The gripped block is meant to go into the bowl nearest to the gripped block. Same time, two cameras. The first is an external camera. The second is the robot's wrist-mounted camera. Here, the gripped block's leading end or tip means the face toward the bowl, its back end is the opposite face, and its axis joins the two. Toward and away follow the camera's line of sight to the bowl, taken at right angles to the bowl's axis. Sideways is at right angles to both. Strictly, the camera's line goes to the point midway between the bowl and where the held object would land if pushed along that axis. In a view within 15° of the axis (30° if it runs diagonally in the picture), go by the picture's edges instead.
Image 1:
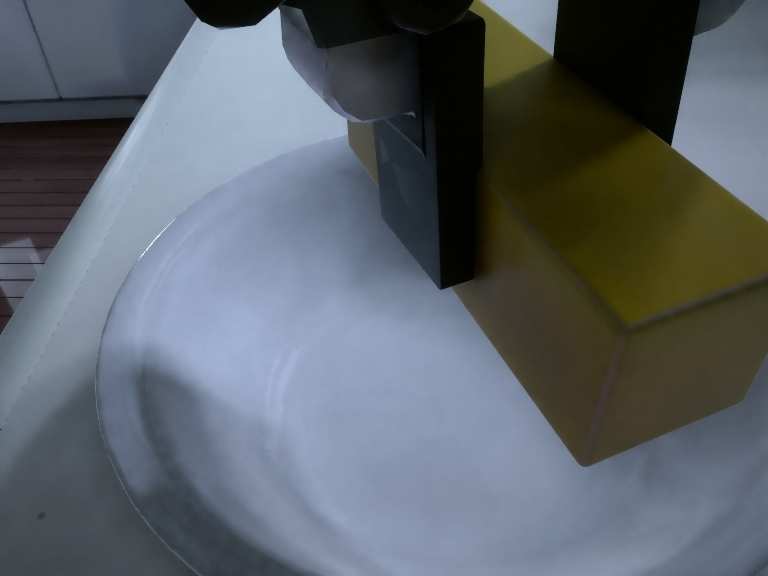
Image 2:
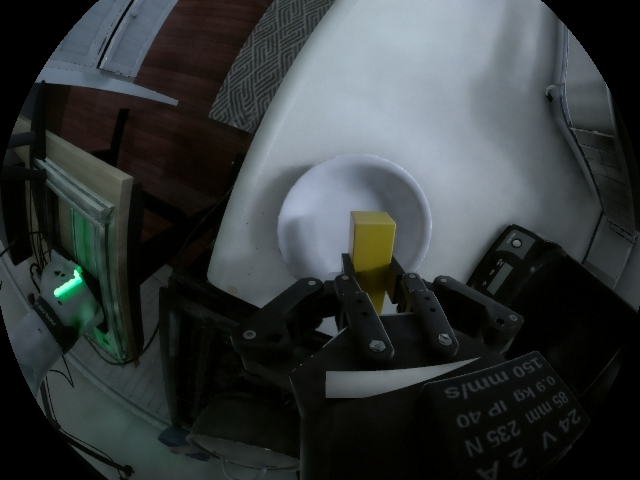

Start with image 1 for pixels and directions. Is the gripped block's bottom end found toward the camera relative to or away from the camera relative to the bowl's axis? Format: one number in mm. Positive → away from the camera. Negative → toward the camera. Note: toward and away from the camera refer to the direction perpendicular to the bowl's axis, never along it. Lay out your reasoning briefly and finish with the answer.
Image 1: leading end at (508, 251), bowl at (453, 294)
Image 2: leading end at (364, 260), bowl at (358, 236)
Let g be the gap along the axis, d the offset away from image 1's camera, and s the offset to the right in image 1
s ≈ 9.4 mm
In image 1 it looks 7.5 mm out along the axis: 0.74 g + 0.67 d - 0.03 s = 7.5
In image 2 it looks 19.5 mm out along the axis: 0.37 g - 0.53 d + 0.76 s = 19.5
Solving: g = 19.4 mm, d = -9.8 mm
Final answer: -9.8
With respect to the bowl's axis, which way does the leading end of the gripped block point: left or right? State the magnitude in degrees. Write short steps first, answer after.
Leading end at (508, 251)
20 mm back along its center line: (522, 150)
If it were straight, that would be at (518, 147)
The difference has a component of 4.3 px right
At about 6.78 px/mm, that's 4.3 / 6.78 = 0.6 mm
Its back end leans asin(0.6 / 20) = 2° that way, so its leading end points left
Final answer: Left, 2 degrees
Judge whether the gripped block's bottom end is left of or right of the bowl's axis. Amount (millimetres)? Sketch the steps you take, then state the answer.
Leading end at (508, 251), bowl at (453, 294)
Gap along the axis ≈ 19.5 mm
Pushed straight in, it lands at (501, 332)
Its miss has a component of 49.4 px right
Scale that way ≈ 5.26 px/mm
Offset = 49.4 / 5.26 = 9.4 mm
Final answer: Right, 9.4 mm
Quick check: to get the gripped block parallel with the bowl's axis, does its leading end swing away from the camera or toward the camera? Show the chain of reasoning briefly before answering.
If it were straight, the gripped block would be seen about 51° from end-on
It's seen about 49° from end-on
Its back end leans 51 - 49 = 2° toward the camera, so its leading end points away from the camera
Final answer: Toward
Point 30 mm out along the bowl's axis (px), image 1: (457, 163)
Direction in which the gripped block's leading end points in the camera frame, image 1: [0.02, 0.72, 0.70]
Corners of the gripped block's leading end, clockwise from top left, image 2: (350, 210), (385, 211), (374, 300), (344, 301)
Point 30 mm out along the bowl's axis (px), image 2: (363, 250)
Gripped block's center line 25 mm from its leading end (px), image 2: (369, 277)
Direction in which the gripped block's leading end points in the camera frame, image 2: [0.01, -0.40, 0.92]
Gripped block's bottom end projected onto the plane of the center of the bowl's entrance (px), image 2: (360, 250)
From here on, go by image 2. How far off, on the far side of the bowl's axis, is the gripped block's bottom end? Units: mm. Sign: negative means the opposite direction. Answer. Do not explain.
+13.3
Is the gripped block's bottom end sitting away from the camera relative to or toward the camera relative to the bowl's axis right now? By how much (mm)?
Away, 13.3 mm
